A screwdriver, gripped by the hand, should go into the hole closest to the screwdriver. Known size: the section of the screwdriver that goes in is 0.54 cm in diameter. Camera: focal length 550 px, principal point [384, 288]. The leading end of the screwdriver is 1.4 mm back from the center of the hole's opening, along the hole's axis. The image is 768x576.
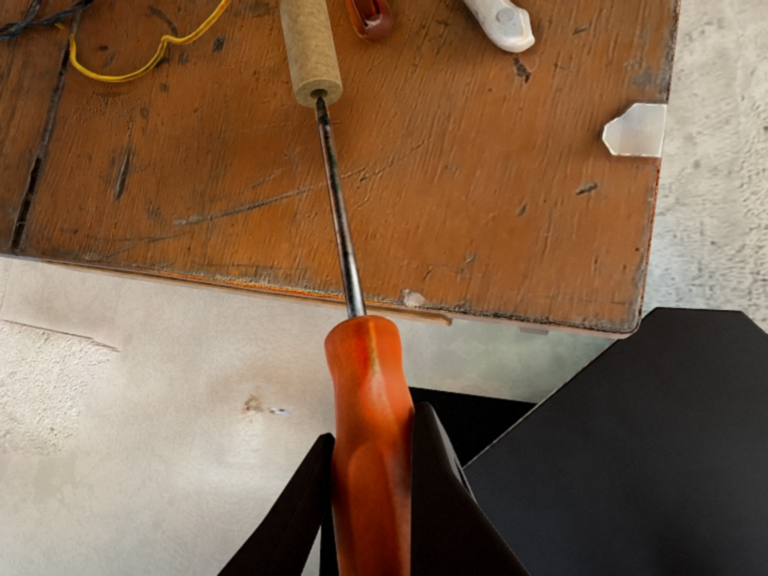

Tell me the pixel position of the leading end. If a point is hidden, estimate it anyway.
[319, 97]
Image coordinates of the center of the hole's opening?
[318, 94]
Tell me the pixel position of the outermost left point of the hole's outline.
[310, 95]
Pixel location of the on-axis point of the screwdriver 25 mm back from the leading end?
[327, 140]
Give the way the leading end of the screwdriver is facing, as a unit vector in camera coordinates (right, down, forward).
[-0.17, -0.81, 0.56]
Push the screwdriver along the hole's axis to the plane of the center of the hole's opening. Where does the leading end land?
[319, 94]
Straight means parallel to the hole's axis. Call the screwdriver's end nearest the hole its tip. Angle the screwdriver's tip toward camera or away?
toward
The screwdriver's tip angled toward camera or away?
away
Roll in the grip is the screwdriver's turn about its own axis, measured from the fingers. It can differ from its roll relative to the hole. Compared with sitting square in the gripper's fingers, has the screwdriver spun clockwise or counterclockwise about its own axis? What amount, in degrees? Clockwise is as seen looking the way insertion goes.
Can't tell exactly from this view: somewhere between 31° clockwise and 2° clockwise. I'd look again from closer, or from another side.
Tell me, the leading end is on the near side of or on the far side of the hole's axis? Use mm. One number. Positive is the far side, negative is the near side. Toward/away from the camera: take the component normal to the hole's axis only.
0.2
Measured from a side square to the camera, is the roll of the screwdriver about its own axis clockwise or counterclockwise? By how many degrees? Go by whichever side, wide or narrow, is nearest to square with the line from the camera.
Can't tell exactly from this view: probably between 3° counterclockwise and 32° counterclockwise. A closer look or another angle would help.
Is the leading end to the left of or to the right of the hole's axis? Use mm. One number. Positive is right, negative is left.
0.1
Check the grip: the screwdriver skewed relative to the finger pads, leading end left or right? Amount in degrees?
1° right
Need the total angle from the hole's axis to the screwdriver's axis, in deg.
21
